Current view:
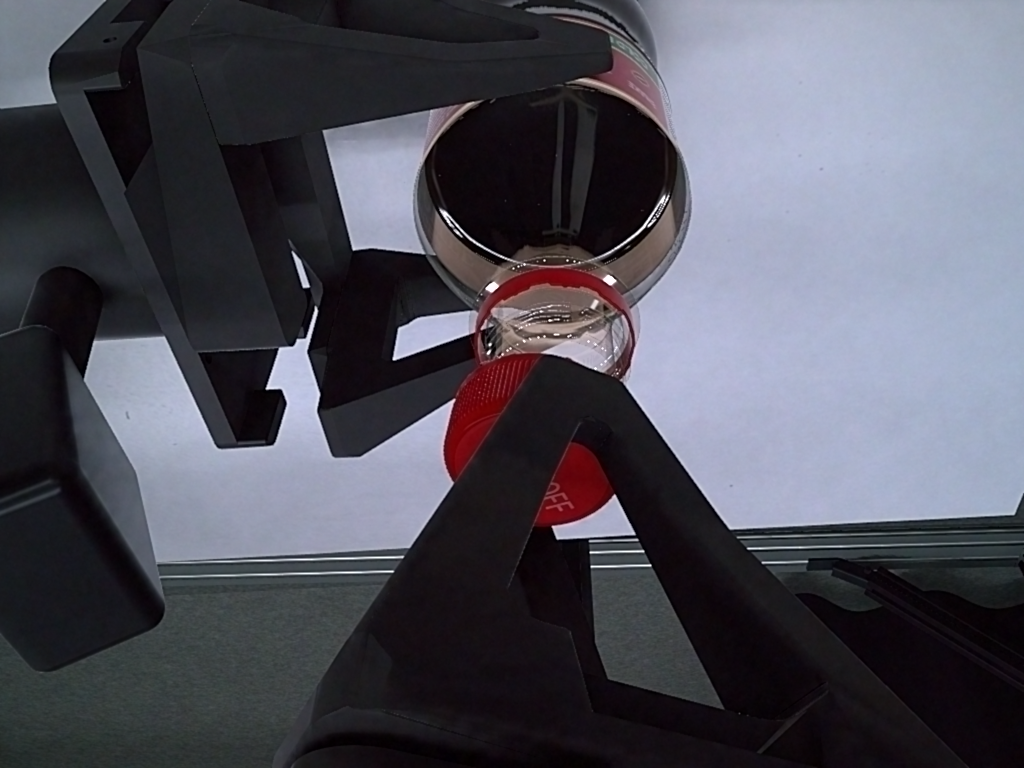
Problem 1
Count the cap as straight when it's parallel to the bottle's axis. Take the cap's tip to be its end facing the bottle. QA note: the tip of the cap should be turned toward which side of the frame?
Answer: Left
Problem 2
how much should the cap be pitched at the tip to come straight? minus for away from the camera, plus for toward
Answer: +3°
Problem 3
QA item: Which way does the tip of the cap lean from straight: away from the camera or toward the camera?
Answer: The tip leans 3° away from the camera.
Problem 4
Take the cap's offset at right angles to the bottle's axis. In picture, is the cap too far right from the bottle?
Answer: No
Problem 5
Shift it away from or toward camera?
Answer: Toward
